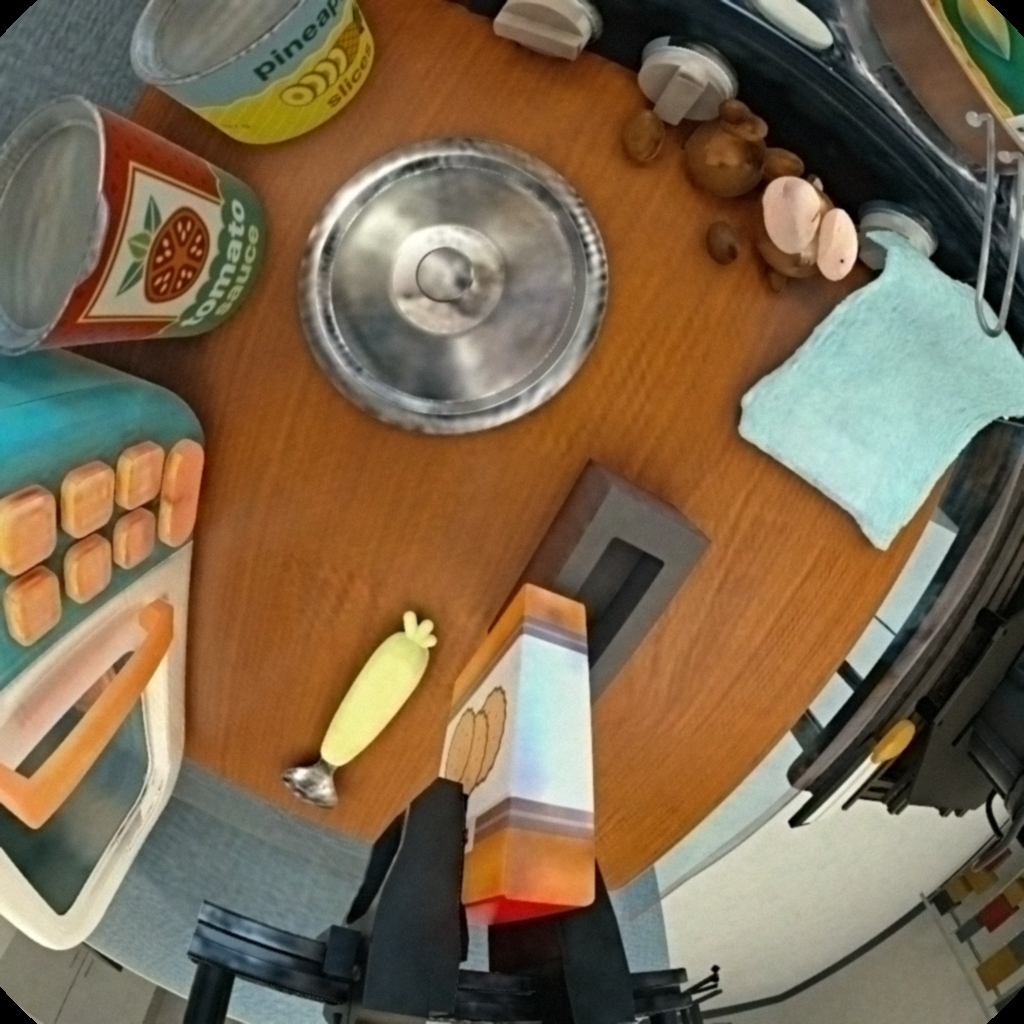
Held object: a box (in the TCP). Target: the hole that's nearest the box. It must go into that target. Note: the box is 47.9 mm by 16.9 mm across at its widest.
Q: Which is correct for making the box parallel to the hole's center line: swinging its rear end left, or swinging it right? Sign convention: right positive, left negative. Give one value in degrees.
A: 8

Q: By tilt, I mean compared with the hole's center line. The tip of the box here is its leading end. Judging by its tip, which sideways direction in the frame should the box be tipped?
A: Left

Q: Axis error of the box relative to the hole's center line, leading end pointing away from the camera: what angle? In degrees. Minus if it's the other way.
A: -15

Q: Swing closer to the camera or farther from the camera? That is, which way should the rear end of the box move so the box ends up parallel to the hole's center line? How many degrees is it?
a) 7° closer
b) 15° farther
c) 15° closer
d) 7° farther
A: c

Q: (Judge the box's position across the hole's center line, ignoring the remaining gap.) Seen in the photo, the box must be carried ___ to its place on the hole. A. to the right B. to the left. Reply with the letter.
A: A

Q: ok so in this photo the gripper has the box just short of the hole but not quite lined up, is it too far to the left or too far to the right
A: too far to the left

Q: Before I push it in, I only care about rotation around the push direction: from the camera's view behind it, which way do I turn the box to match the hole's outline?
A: Clockwise

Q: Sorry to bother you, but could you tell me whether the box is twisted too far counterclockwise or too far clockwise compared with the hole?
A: Counterclockwise

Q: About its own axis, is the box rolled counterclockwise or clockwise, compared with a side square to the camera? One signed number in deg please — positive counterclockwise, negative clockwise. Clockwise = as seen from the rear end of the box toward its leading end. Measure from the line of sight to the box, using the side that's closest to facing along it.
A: -23

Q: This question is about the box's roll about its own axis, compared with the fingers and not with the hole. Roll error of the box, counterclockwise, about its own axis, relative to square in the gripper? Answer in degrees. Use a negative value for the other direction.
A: 3

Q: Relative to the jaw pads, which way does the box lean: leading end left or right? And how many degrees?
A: 0°
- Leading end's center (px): x=514, y=645
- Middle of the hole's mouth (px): x=595, y=617
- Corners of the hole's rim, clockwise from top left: x=613, y=535, x=666, y=562, x=578, y=686, x=527, y=666
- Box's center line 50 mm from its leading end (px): x=499, y=819
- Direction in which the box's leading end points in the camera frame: [0.07, -0.56, 0.82]
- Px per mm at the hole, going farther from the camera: 2.8
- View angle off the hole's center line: 33°
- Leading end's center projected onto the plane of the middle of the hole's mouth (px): x=513, y=622
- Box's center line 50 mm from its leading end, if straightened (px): x=519, y=788
